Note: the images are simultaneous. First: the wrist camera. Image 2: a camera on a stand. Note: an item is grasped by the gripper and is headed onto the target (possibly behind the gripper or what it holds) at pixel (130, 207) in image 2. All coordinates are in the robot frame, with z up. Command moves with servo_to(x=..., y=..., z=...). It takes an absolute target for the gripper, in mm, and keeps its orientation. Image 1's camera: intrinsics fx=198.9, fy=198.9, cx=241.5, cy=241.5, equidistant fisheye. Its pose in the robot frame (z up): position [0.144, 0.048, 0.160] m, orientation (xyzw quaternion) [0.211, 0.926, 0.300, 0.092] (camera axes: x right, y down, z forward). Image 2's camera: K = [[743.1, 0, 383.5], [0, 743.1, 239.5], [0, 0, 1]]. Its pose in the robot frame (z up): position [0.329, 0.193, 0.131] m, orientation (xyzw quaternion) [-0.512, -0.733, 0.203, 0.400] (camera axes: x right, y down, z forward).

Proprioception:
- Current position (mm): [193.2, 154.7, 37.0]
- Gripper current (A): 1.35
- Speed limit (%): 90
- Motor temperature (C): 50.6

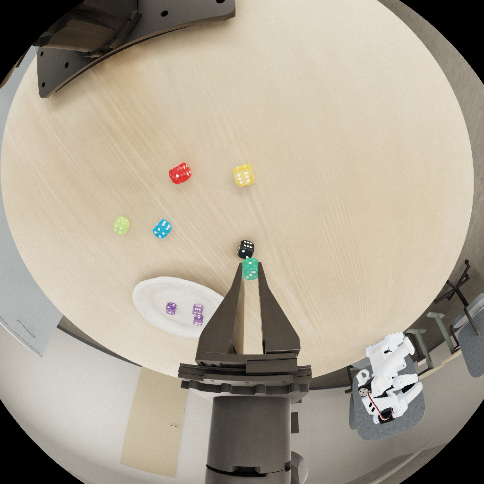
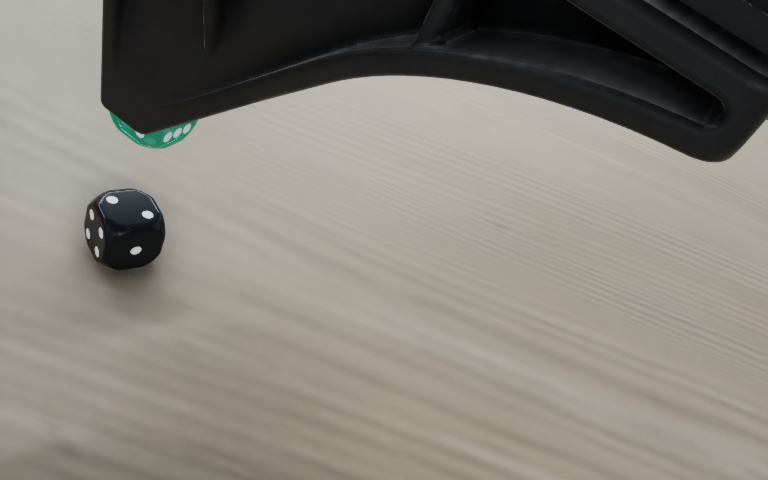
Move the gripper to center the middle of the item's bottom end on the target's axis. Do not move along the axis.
servo_to(x=200.0, y=156.3, z=37.0)
